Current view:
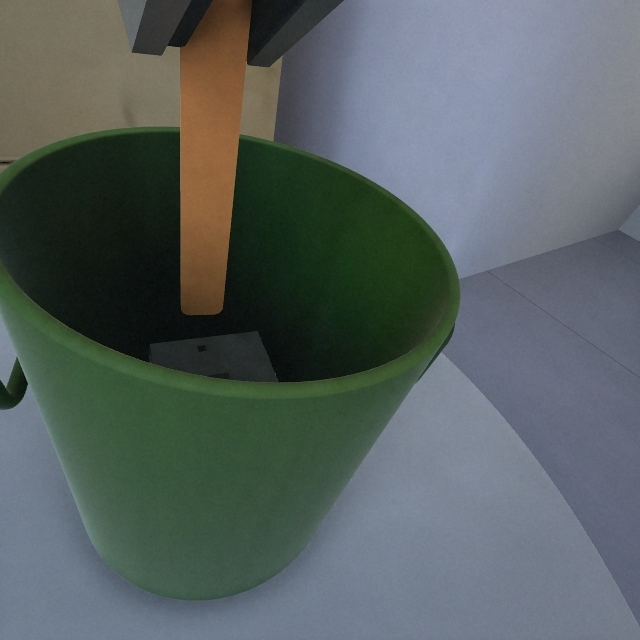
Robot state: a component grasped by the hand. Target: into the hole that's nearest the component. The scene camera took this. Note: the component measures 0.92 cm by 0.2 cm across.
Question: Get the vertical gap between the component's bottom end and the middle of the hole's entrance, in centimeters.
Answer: 2.5 cm
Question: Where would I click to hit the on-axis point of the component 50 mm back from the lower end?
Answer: (213, 70)
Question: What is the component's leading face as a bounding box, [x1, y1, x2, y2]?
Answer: [181, 308, 221, 315]
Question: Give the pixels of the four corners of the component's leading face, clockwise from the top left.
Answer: (181, 309), (220, 308), (221, 314), (181, 315)
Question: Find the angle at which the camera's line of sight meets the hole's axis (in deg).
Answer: 38°
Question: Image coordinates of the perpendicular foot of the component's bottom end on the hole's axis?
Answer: (217, 314)
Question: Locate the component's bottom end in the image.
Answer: (201, 311)
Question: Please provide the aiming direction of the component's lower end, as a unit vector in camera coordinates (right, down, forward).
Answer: [-0.23, 0.71, 0.66]
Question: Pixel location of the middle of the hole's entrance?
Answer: (210, 380)
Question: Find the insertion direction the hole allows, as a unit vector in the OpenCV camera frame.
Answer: [-0.25, 0.72, 0.65]
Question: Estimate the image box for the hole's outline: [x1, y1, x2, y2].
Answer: [190, 372, 231, 388]
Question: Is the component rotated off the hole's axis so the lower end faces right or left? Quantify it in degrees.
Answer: right, 1°
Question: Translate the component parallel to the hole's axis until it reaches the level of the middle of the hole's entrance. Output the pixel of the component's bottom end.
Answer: (197, 378)
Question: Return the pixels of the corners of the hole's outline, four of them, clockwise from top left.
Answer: (190, 378), (228, 372), (231, 381), (192, 388)
